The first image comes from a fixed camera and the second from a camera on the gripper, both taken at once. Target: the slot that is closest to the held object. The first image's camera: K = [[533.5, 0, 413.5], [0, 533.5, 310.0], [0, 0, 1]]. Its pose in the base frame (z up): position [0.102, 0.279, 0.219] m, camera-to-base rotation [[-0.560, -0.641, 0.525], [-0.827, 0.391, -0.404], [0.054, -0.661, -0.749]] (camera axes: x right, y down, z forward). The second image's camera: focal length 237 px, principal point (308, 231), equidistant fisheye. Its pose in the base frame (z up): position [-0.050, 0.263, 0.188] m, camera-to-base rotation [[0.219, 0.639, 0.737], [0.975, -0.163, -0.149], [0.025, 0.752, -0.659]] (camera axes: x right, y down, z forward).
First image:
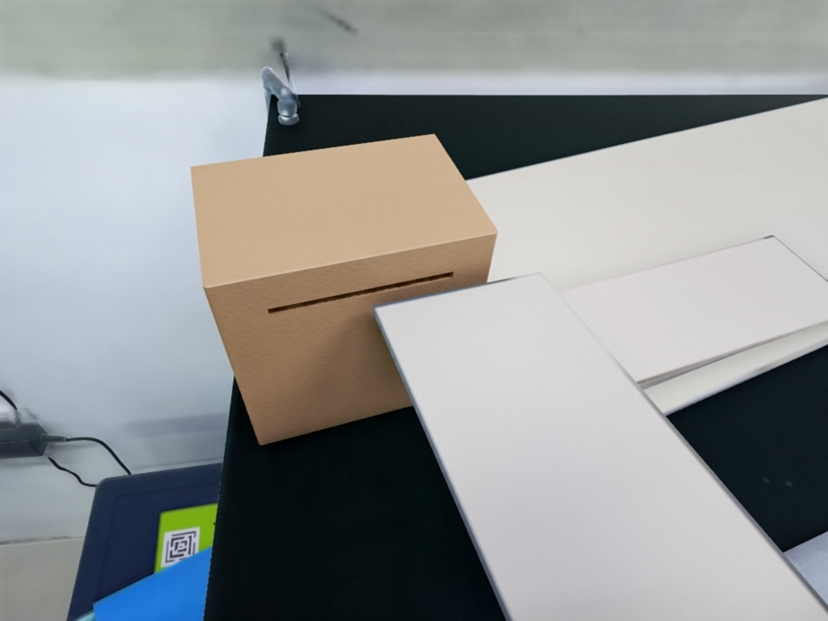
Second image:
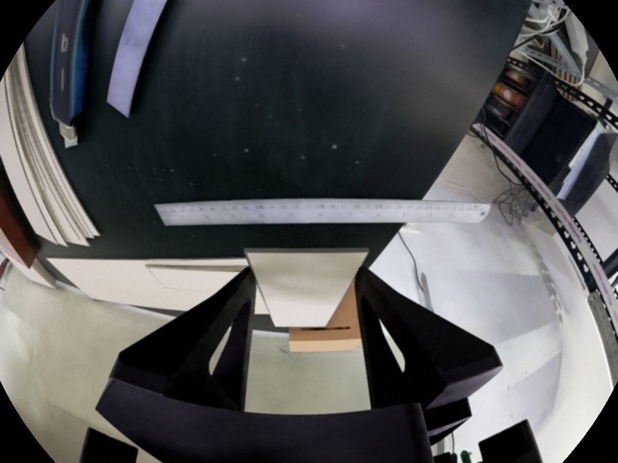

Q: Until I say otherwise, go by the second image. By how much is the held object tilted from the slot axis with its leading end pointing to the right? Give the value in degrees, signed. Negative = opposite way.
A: -2
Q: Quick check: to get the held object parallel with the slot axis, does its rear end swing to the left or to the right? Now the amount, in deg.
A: 2° left
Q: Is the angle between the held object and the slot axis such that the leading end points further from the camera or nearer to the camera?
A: Further
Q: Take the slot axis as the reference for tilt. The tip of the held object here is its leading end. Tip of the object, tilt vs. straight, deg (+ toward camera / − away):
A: -8°
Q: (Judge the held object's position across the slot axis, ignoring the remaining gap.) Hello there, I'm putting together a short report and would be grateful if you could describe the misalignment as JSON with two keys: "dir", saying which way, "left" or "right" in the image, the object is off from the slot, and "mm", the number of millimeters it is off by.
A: {"dir": "left", "mm": 26}
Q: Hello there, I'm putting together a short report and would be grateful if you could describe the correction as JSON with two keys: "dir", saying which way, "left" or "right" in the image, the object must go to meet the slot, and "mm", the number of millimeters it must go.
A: {"dir": "right", "mm": 26}
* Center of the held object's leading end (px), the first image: (459, 289)
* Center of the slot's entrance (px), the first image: (364, 293)
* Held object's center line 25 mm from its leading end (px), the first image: (497, 349)
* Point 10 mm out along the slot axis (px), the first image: (374, 319)
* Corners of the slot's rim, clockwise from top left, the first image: (267, 309), (453, 271), (452, 278), (269, 316)
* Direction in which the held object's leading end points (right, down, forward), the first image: [-0.33, -0.63, 0.71]
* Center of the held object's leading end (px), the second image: (300, 326)
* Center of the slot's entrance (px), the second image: (325, 328)
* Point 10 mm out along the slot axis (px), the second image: (327, 325)
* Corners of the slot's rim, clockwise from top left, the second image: (300, 328), (350, 326), (350, 328), (300, 330)
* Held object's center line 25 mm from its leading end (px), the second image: (300, 321)
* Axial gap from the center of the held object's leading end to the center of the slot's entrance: 4 mm
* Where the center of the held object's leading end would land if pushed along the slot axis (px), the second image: (300, 327)
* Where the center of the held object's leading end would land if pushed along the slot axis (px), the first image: (454, 279)
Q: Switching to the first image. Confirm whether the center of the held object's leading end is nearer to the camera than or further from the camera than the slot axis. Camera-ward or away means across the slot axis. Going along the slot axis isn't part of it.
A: Further
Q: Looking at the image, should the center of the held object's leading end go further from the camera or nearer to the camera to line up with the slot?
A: Nearer
